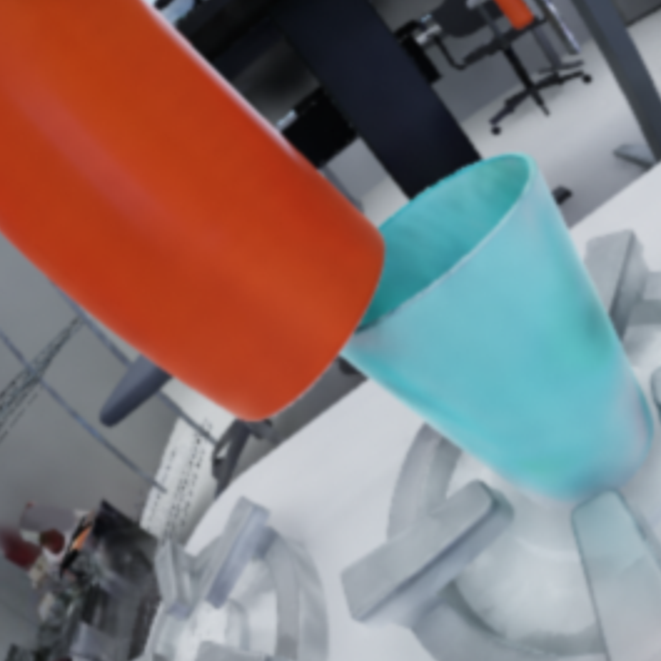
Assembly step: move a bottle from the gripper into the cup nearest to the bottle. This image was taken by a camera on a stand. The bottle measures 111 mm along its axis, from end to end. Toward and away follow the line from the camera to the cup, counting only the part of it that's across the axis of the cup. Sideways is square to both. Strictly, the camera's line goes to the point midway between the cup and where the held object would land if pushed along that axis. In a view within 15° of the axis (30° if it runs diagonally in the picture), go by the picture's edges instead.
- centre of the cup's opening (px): (414, 234)
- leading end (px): (305, 321)
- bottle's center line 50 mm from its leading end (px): (62, 96)
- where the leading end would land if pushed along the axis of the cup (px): (322, 338)
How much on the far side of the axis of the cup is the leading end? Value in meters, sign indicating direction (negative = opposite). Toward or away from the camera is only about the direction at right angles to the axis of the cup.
-0.0085
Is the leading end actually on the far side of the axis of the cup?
no
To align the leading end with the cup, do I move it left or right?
right
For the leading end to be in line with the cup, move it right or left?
right
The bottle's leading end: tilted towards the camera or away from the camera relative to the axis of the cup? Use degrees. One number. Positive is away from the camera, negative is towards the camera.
6
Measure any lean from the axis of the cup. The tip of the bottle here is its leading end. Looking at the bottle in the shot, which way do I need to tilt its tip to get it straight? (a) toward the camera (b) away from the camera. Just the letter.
a
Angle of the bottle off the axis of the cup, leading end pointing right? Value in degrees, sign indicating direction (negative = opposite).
6
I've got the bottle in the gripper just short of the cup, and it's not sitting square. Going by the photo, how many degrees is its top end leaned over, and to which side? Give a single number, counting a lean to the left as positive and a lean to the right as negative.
6°
